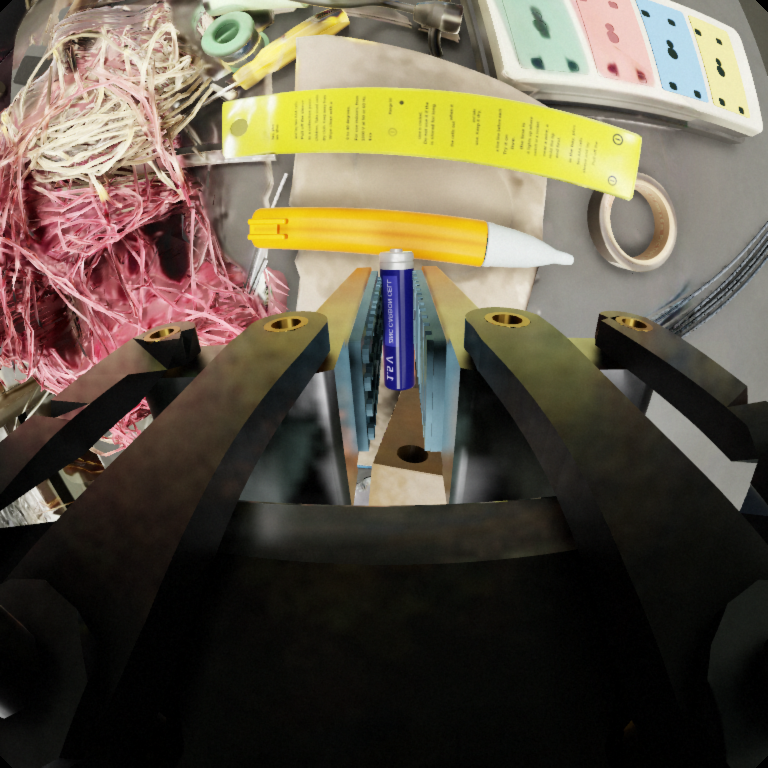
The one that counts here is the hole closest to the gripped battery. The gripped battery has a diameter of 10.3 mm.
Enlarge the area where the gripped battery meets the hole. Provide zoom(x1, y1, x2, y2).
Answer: zoom(200, 280, 510, 590)
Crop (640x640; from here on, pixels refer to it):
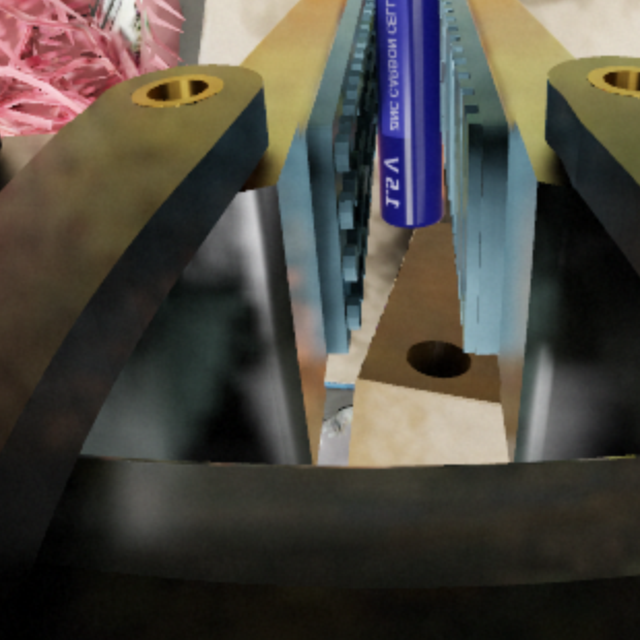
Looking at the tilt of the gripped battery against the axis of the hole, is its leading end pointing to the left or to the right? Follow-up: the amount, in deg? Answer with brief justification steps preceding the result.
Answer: Leading end at (412, 216)
30 mm back along its center line: (407, 31)
If it were straight, that would be at (432, 32)
The difference has a component of 24.5 px to the left
At about 6.72 px/mm, that's 24.5 / 6.72 = 3.6 mm
Its back end leans asin(3.6 / 30) = 7° that way, so its leading end points to the right
Final answer: Right, 7°
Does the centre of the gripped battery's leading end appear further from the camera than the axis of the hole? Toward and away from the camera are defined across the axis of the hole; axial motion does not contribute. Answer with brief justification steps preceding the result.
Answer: Leading end at (412, 216), hole at (439, 358)
Gap along the axis ≈ 32.2 mm
Pushed straight in, it lands at (393, 379)
Its miss has a component of 26.0 px nearer to the camera
Scale that way ≈ 3.04 px/mm
Offset = 26.0 / 3.04 = 8.6 mm
Final answer: No
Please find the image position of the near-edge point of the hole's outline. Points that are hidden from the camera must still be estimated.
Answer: (437, 377)
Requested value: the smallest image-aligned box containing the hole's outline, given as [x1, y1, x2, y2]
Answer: [406, 340, 471, 378]
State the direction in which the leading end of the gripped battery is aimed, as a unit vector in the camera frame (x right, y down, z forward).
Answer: [0.04, 0.92, 0.40]
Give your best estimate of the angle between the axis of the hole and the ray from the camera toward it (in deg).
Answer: 56°
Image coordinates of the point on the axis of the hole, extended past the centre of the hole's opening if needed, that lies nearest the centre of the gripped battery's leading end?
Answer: (461, 203)
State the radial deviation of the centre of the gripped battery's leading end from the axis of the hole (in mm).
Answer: 11.6 mm
